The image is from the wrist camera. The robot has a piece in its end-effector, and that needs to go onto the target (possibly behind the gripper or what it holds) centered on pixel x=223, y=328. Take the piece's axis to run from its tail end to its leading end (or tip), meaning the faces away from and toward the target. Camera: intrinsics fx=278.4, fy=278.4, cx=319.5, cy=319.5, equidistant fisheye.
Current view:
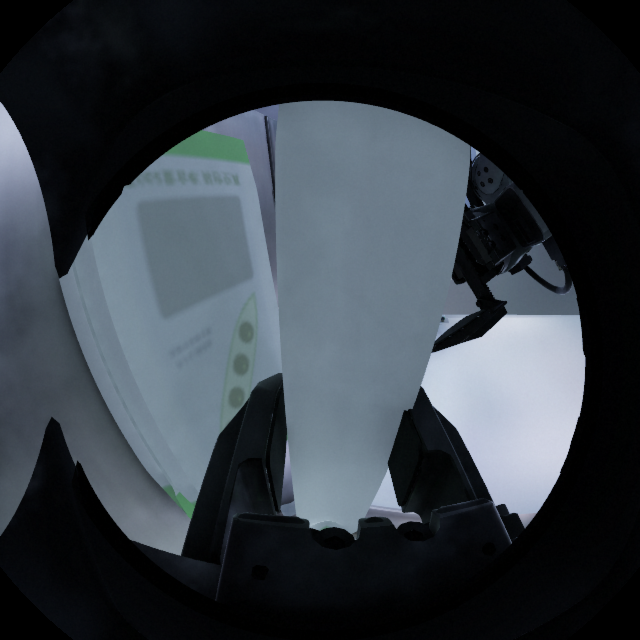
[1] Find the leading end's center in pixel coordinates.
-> (299,329)

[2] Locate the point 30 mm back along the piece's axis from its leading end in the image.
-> (361,331)

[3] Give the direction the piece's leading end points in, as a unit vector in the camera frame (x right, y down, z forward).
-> [-1.00, -0.03, -0.01]

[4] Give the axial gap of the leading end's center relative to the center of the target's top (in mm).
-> 56.1 mm

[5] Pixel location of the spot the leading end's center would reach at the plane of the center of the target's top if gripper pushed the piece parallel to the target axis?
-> (215,328)

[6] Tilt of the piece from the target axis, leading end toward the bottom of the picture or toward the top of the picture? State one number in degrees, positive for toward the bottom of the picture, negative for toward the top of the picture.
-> -1

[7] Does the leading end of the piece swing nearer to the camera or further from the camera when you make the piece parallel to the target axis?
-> Further

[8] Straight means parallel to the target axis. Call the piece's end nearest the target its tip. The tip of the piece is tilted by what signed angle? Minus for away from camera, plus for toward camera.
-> +24°

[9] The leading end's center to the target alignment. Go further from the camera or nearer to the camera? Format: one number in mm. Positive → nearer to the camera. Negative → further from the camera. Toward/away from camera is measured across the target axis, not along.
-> -7.2

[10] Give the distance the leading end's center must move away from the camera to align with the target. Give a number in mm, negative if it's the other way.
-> 7.2

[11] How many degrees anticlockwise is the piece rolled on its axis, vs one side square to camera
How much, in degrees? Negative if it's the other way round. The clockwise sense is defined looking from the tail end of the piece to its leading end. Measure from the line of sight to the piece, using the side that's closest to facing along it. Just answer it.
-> 33

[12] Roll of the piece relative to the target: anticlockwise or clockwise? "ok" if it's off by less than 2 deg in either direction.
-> Anticlockwise
